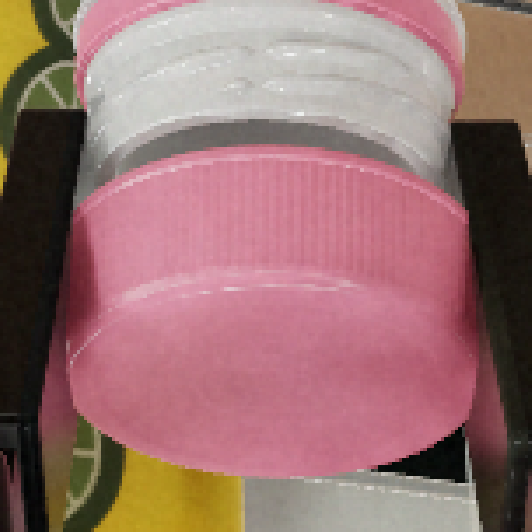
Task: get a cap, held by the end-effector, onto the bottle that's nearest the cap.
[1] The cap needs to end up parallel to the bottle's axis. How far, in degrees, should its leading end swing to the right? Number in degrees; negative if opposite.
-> 1
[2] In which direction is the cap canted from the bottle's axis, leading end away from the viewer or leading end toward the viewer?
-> Away
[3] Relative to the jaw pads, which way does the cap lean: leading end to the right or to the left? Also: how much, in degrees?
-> 0 deg
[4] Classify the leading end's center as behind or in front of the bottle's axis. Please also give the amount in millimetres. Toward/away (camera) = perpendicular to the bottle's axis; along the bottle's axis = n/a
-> In front, 0.1 mm
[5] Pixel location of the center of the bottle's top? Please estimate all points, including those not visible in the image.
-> (267, 194)
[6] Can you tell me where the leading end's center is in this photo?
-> (271, 265)
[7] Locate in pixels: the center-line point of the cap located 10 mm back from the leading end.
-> (272, 369)
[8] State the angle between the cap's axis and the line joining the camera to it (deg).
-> 61 deg
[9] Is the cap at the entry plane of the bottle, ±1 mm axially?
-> No
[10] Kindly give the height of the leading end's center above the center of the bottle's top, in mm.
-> 7.0 mm
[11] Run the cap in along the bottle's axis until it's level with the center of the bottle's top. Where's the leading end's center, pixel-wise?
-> (271, 194)
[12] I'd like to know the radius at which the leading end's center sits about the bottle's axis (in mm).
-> 0.4 mm
